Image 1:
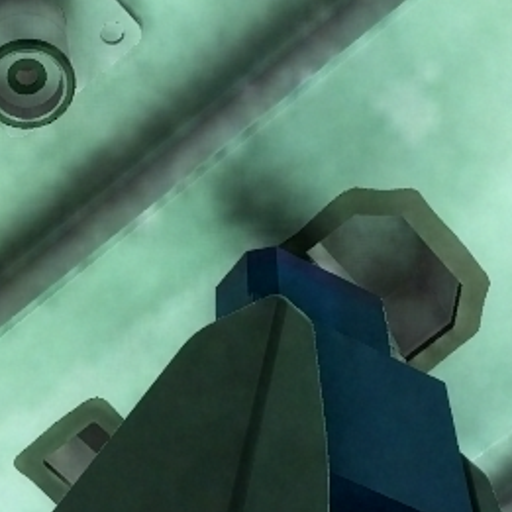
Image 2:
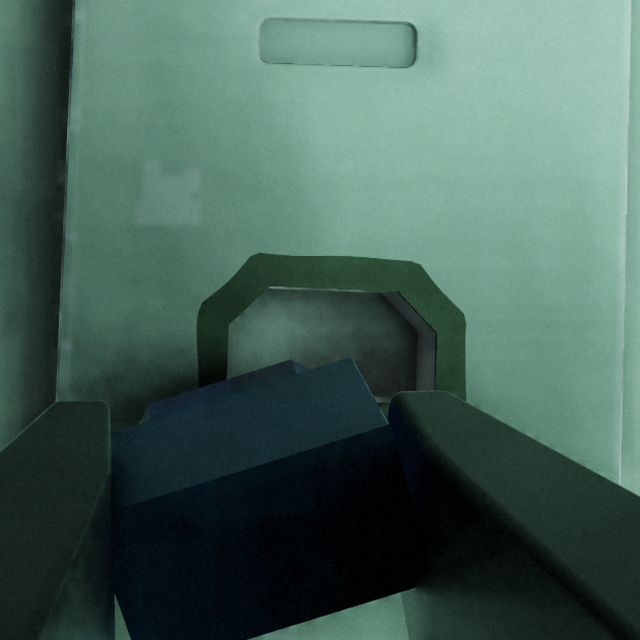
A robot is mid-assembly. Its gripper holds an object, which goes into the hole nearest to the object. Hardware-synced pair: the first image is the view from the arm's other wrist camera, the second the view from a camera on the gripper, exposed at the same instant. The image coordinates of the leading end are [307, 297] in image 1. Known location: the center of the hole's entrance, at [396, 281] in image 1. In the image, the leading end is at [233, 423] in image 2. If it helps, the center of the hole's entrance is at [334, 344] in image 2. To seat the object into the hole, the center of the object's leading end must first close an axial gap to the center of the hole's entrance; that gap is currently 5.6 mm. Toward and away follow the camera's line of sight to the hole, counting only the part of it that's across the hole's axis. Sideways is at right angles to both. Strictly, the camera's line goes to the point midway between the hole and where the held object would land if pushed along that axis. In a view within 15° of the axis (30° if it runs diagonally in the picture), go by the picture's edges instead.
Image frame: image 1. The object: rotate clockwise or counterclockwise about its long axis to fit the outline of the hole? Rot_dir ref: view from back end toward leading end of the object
Clockwise
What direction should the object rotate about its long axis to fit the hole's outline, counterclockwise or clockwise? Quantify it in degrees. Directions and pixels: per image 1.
22° clockwise
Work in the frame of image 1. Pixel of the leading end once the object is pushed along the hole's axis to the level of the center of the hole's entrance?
[294, 268]
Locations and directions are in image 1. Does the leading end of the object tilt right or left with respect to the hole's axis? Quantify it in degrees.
13° right
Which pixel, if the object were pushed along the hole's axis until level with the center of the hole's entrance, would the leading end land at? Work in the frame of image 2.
[231, 418]
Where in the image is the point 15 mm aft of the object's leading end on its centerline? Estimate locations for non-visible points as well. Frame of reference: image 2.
[248, 487]
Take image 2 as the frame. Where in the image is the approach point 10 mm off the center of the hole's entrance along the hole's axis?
[345, 346]
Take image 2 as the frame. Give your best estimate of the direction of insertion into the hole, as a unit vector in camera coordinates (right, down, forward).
[0.03, 0.06, 1.00]
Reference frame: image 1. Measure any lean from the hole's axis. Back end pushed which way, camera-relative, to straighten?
Toward the camera.
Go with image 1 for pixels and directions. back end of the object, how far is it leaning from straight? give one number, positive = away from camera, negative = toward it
+7°
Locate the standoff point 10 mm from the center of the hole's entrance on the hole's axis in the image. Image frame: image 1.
[427, 334]
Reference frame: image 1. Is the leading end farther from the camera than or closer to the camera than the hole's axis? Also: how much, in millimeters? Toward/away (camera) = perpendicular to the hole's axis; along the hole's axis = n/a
7 mm closer
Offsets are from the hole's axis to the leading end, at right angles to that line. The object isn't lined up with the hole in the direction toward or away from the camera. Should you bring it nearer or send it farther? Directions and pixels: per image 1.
Farther
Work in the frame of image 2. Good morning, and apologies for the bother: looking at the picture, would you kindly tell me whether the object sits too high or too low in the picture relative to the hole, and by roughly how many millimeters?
Too low, by 7 mm
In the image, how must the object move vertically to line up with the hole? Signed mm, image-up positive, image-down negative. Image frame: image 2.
+7 mm
